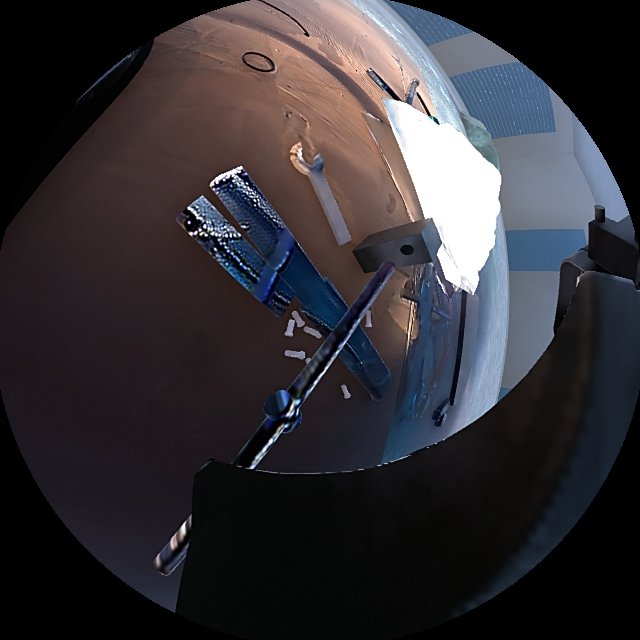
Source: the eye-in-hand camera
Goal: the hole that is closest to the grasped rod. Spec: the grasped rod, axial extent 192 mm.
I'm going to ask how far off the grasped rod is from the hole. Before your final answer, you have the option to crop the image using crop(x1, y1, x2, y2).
crop(350, 210, 450, 310)
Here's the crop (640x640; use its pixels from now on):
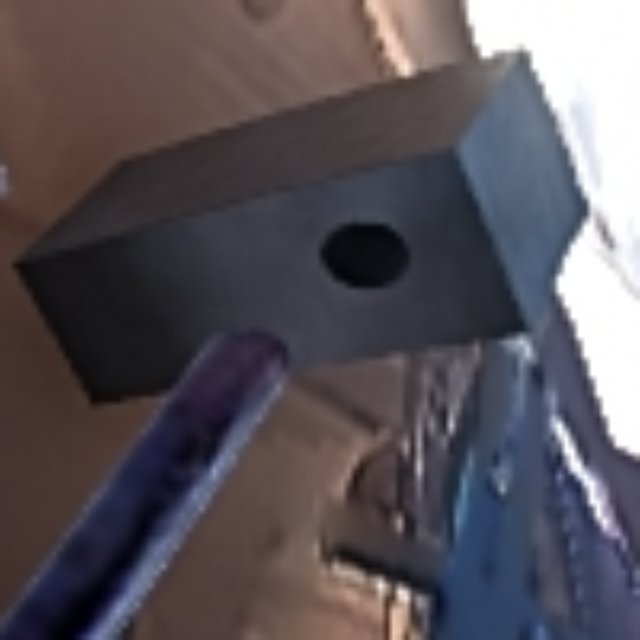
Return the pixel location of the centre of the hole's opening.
[365, 255]
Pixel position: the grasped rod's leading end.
[248, 356]
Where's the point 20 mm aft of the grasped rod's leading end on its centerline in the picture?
[168, 476]
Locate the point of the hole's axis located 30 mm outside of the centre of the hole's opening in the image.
[253, 413]
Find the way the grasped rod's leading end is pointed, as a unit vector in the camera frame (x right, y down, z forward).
[0.54, -0.67, 0.51]
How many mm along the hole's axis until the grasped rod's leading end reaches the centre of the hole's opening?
20.6 mm
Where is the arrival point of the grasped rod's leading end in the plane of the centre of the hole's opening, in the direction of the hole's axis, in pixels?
[324, 255]
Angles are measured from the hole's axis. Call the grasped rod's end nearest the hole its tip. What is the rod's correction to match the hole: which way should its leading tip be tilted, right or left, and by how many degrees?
Right, 2 degrees
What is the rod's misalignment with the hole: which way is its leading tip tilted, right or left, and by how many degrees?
Left, 2 degrees
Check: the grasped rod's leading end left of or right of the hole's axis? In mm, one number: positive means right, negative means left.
-3.4
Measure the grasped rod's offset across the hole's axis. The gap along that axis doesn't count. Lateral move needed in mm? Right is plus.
3.4 mm
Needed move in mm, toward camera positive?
3.2 mm
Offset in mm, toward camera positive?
-3.2 mm
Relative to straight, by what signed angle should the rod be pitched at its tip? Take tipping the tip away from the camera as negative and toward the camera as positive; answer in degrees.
+3°
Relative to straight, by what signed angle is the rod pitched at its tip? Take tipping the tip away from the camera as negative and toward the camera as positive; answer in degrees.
-3°
